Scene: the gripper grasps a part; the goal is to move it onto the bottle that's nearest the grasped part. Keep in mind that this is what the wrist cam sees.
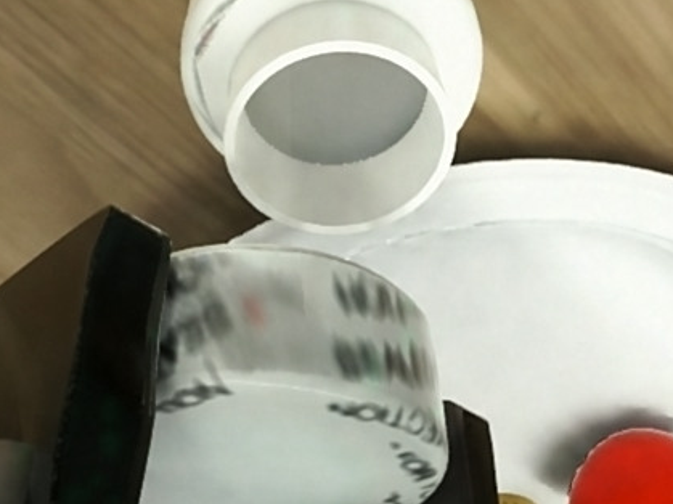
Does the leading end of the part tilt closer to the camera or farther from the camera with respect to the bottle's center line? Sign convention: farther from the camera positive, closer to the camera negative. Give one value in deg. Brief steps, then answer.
If it were straight, the part would be seen about 45° from end-on
It's seen about 57° from end-on
Its back end leans 57 - 45 = 12° farther from the camera, so its leading end points closer to the camera
So: -12
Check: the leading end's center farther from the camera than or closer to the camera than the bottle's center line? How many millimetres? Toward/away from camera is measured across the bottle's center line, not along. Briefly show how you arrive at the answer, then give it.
Leading end at (252, 347), bottle at (339, 144)
Gap along the axis ≈ 34.3 mm
Pushed straight on, it lands at (257, 166)
Its miss has a component of 18.8 px farther from the camera
Scale that way ≈ 6.13 px/mm
Offset = 18.8 / 6.13 = 3.1 mm
So: Farther, 3.1 mm
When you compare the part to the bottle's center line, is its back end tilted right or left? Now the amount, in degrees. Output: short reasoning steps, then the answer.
Leading end at (252, 347)
10 mm back along its center line: (251, 428)
If it were straight, that would be at (250, 416)
The difference has a component of 0.2 px left
At about 9.82 px/mm, that's 0.2 / 9.82 = 0.0 mm
Its back end leans asin(0.0 / 10) = 0° that way
So: 0 degrees
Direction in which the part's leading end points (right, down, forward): [0.01, -0.70, 0.72]
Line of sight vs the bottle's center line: 34 degrees
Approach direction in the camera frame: [0.02, -0.54, 0.84]
